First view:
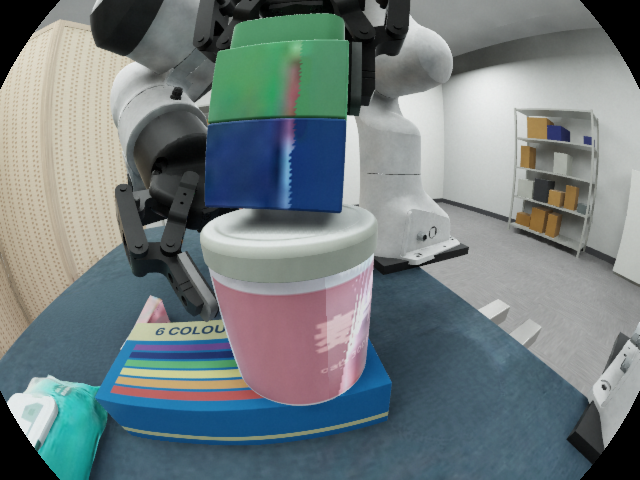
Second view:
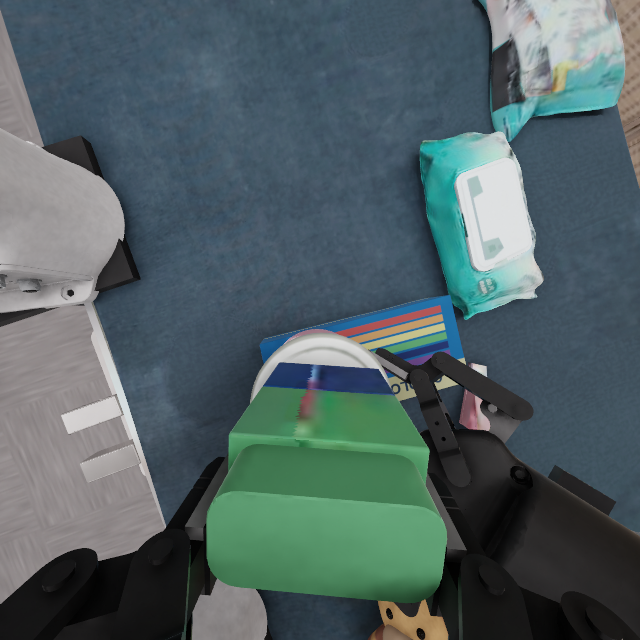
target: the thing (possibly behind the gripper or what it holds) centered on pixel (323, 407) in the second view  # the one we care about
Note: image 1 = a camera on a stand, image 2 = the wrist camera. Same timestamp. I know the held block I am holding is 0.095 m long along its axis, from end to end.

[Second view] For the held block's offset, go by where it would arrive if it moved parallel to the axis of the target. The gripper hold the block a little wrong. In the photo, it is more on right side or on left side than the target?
Right side
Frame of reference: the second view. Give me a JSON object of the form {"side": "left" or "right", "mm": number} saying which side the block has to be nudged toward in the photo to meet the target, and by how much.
{"side": "left", "mm": 1.1}
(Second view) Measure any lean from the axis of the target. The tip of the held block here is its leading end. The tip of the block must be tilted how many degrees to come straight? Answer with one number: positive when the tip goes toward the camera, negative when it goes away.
-5°
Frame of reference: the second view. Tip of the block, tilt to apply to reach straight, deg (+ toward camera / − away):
-5°
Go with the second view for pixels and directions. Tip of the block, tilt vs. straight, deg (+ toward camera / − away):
5°
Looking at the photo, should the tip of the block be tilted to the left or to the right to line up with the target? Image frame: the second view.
To the left.
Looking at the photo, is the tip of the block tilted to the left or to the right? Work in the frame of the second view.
To the right.
